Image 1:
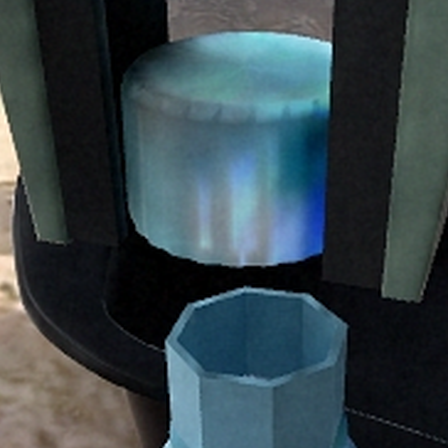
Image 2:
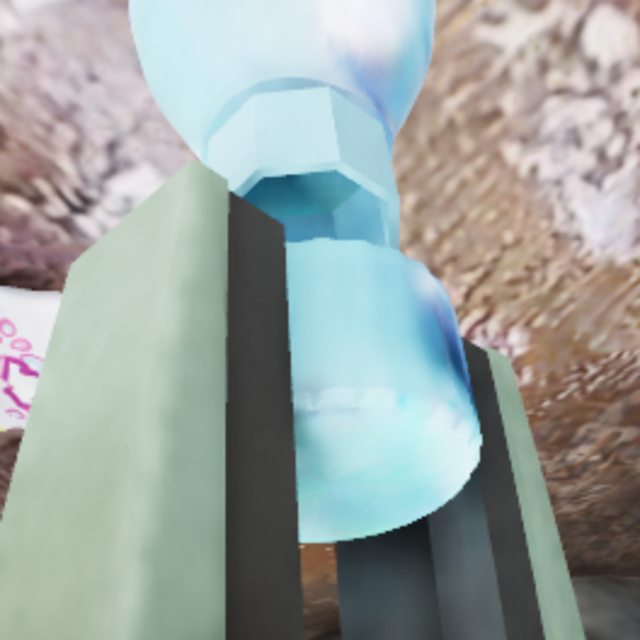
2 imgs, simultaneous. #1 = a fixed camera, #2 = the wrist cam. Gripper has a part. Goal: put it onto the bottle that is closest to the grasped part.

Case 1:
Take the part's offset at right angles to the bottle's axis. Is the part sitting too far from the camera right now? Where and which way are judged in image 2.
No

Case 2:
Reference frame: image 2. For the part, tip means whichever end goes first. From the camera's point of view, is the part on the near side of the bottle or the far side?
The near side.
